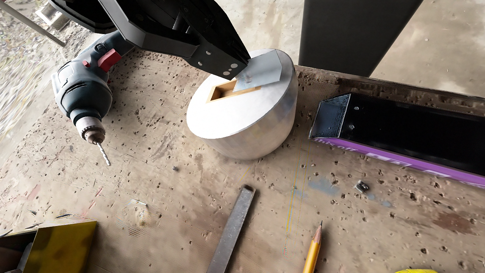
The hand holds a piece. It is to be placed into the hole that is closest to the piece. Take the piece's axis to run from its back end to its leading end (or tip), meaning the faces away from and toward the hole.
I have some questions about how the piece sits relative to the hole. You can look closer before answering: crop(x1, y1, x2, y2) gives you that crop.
crop(140, 0, 350, 210)
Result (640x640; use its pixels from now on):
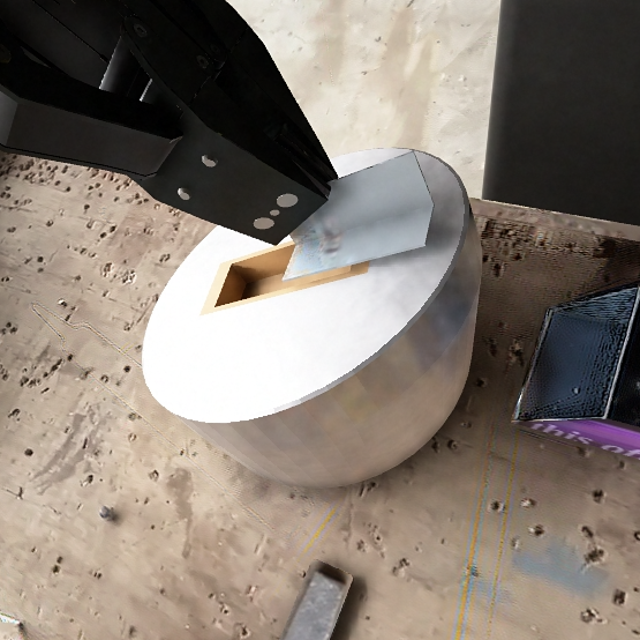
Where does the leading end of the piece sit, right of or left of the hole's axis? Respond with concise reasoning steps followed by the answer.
Leading end at (354, 245), hole at (284, 267)
Gap along the axis ≈ 3.7 mm
Pushed straight in, it lands at (359, 255)
Its miss has a component of 70.8 px right
Scale that way ≈ 3.17 px/mm
Offset = 70.8 / 3.17 = 22.3 mm
Answer: Right
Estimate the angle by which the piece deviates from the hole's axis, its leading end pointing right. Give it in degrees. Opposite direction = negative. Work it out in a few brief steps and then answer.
Leading end at (354, 245)
10 mm back along its center line: (339, 218)
If it were straight, that would be at (340, 218)
The difference has a component of 0.9 px left
At about 3.6 px/mm, that's 0.9 / 3.6 = 0.2 mm
Its back end leans asin(0.2 / 10) = 1° that way, so its leading end points right
Answer: 1
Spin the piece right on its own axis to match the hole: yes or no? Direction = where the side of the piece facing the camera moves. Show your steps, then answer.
Across its leading end, its midline runs from (290, 263) to (430, 224)
Matched to the hole, that would run from (289, 267) to (431, 220)
So it's rolled about 4° left
Answer: Yes
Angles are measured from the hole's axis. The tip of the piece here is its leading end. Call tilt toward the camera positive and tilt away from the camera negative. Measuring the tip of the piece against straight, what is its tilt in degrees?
+2°
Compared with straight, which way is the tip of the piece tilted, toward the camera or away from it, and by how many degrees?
Toward the camera, 2°
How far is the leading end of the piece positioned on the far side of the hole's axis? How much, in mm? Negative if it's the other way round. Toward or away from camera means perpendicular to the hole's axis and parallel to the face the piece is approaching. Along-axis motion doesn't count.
-18.2
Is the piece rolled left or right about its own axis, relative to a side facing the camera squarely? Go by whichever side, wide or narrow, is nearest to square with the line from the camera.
Left
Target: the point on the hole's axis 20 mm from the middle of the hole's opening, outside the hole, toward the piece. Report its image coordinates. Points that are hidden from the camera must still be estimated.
(251, 218)
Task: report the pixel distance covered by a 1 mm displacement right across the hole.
3.0
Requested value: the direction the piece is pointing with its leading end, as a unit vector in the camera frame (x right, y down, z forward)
[0.49, 0.54, 0.68]
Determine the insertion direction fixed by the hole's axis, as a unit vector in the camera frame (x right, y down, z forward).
[0.46, 0.54, 0.71]
